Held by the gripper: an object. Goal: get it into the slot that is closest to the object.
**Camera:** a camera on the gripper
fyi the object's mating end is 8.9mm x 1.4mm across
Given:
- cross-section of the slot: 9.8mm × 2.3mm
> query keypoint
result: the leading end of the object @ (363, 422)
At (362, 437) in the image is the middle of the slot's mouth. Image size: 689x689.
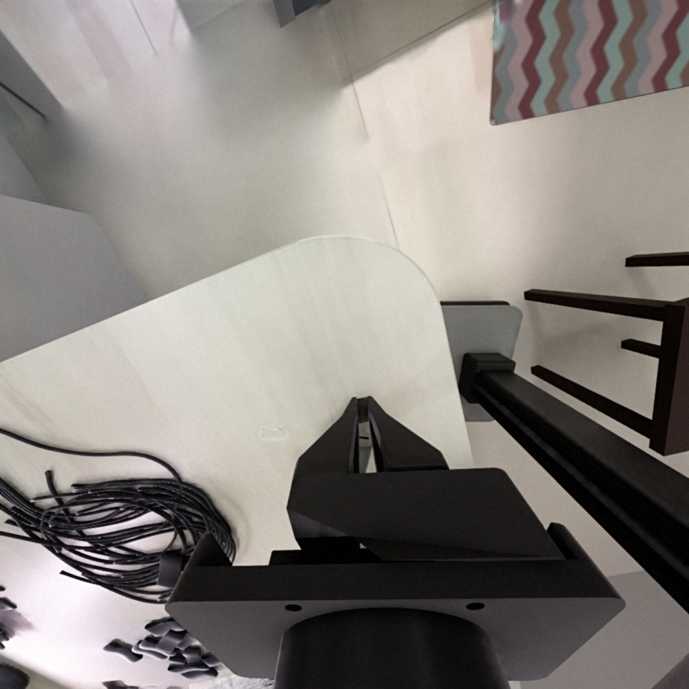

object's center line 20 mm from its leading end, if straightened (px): (369, 398)

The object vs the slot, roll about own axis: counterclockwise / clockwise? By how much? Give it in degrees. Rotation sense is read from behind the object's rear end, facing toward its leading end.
Can't tell exactly from this view: probably between 0° and 29° counterclockwise. A closer look or another angle would help.

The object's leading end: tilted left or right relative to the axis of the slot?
right

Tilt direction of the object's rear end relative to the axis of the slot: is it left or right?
left
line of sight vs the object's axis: 49°
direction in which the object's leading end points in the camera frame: [0.11, 0.93, 0.35]

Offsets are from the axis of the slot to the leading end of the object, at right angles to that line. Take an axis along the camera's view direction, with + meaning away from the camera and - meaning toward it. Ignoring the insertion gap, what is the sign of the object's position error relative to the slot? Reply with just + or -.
-

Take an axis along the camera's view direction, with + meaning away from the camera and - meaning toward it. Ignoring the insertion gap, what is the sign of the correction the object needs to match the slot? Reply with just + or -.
+
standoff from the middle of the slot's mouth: 0.0160 m
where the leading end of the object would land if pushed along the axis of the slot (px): (359, 439)

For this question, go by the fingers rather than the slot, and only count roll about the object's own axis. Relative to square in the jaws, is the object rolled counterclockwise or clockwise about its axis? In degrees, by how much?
Can't tell exactly from this view: somewhere between 1° clockwise and 28° counterclockwise. A closer look or another angle would help.
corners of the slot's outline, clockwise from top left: (356, 435), (368, 437), (369, 439), (356, 437)

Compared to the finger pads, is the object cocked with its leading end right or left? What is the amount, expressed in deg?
right, 1°

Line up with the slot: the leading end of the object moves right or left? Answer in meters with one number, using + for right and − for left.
+0.0016

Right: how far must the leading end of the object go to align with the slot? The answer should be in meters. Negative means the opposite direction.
+0.0016
